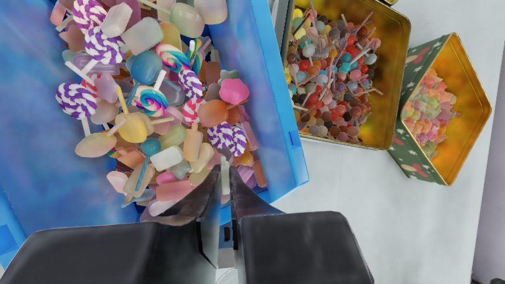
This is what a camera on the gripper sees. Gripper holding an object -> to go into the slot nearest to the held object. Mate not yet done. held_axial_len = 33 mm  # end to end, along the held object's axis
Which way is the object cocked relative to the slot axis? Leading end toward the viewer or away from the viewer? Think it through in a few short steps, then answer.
Leading end at (226, 191)
30 mm back along its center line: (224, 160)
If it were straight, that would be at (224, 163)
The difference has a component of 3.5 px away from the viewer
At about 0.8 px/mm, that's 3.5 / 0.8 = 4.4 mm
Its rear end leans asin(4.4 / 30) = 8° that way, so its leading end points toward the viewer
Answer: Toward
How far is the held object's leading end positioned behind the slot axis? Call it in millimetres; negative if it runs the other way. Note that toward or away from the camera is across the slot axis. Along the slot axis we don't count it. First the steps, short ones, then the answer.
Leading end at (226, 191), slot at (226, 233)
Gap along the axis ≈ 58.0 mm
Pushed straight in, it lands at (228, 232)
Its miss has a component of 1.0 px away from the viewer
Scale that way ≈ 0.94 px/mm
Offset = 1.0 / 0.94 = 1.1 mm
Answer: +1.1
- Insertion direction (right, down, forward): [-0.04, 0.86, 0.52]
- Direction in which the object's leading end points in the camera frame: [-0.02, 0.92, 0.39]
